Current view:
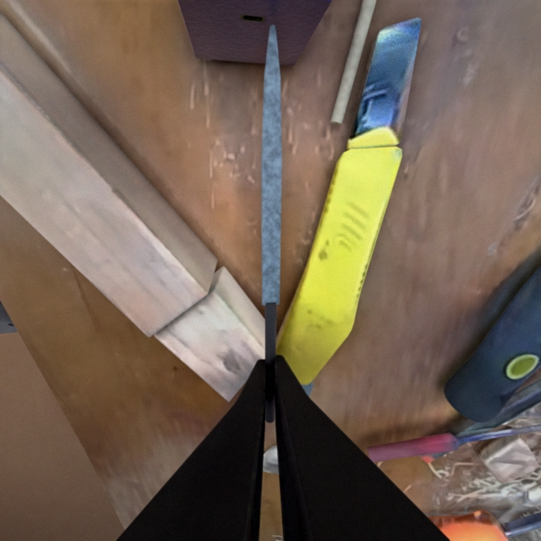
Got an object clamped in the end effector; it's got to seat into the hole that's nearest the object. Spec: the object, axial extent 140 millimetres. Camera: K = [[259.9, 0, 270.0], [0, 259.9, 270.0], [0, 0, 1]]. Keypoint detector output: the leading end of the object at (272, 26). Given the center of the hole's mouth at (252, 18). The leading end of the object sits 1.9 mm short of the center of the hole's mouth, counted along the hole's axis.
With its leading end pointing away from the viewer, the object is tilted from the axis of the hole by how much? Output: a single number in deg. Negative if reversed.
3
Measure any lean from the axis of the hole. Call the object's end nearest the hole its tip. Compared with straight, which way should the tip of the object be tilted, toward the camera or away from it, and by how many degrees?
Toward the camera, 3°
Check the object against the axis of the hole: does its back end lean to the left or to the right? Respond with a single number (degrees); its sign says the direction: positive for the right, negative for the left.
1
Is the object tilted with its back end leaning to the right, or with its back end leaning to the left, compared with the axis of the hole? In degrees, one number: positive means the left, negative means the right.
-1
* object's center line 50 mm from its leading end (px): (271, 209)
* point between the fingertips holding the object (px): (270, 369)
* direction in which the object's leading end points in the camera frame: [0.00, -0.96, -0.29]
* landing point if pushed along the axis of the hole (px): (272, 18)
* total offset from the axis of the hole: 5.6 mm
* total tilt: 3°
